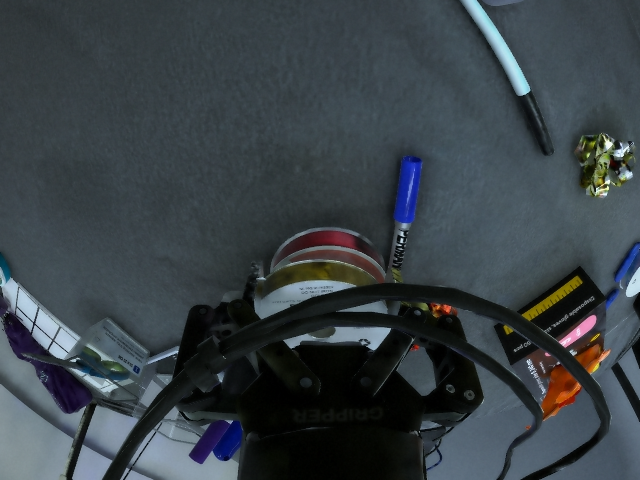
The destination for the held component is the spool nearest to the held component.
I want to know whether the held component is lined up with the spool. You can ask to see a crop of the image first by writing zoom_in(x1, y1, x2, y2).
zoom_in(130, 110, 410, 390)
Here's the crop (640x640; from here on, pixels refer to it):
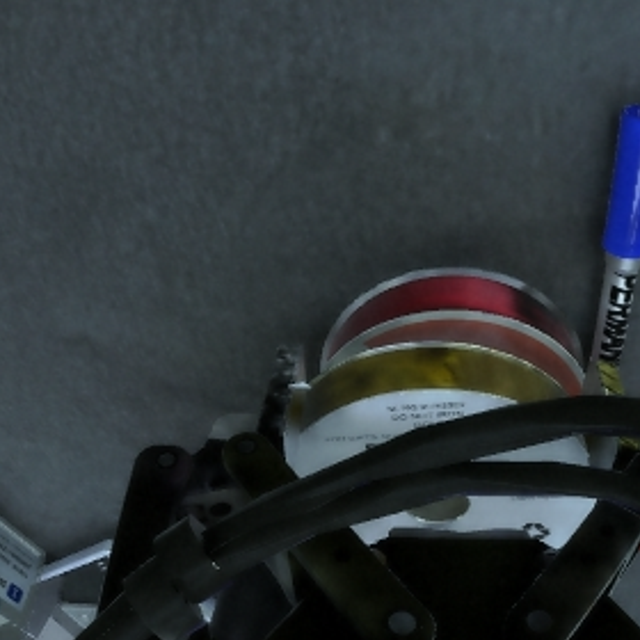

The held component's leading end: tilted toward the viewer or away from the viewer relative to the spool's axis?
Toward

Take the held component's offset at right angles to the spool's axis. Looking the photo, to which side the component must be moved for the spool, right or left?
Right

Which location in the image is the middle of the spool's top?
[451, 429]

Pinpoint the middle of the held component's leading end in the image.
[434, 454]

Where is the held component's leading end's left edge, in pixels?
[286, 450]

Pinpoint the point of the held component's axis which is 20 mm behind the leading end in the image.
[433, 503]

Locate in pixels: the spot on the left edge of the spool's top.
[308, 424]

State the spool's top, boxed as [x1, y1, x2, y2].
[310, 314, 594, 514]

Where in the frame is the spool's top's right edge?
[593, 429]

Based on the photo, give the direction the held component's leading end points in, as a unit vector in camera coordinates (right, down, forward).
[0.01, -0.59, 0.80]

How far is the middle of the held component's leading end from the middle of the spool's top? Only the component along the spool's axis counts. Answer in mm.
13.2 mm

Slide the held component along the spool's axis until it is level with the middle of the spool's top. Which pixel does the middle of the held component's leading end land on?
[435, 426]

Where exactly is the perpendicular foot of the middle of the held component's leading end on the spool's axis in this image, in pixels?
[451, 457]
